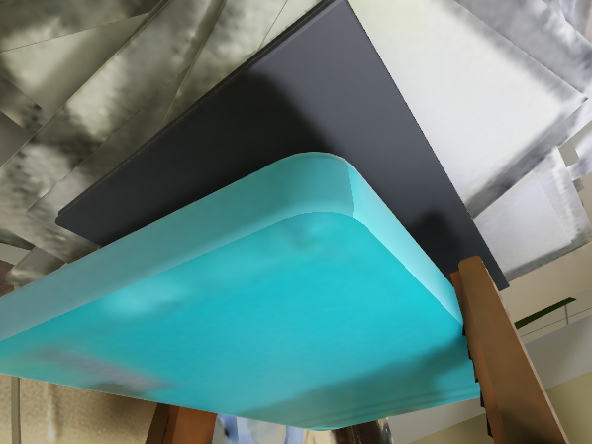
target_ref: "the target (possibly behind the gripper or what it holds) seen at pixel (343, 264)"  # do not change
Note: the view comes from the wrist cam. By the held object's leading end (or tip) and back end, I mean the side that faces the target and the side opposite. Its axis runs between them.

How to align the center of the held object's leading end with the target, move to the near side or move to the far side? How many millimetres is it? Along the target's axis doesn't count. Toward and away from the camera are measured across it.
Far side, 1.9 mm
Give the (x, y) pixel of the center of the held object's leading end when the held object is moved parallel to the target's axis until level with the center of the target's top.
[301, 271]
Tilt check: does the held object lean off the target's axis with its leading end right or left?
Right
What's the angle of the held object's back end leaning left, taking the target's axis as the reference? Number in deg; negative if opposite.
8
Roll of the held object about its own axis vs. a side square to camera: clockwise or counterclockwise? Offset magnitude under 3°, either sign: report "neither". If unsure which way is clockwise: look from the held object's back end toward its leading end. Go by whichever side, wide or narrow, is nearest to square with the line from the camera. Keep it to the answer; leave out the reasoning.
Counterclockwise
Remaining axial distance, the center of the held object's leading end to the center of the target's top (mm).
17.5 mm
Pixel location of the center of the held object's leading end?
[315, 330]
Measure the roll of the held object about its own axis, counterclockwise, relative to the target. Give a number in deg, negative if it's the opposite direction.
0
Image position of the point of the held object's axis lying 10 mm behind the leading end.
[319, 373]
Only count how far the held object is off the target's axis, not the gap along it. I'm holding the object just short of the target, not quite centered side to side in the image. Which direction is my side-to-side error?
Leftward.
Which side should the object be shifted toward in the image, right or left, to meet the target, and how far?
Right, 11.3 mm
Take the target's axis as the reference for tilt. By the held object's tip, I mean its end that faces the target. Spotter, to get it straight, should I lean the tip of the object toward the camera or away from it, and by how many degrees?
Away from the camera, 5°
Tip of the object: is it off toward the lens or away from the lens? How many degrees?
Toward the lens, 5°
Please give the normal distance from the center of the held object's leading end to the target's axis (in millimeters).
11.5 mm
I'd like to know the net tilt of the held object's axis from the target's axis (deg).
9°
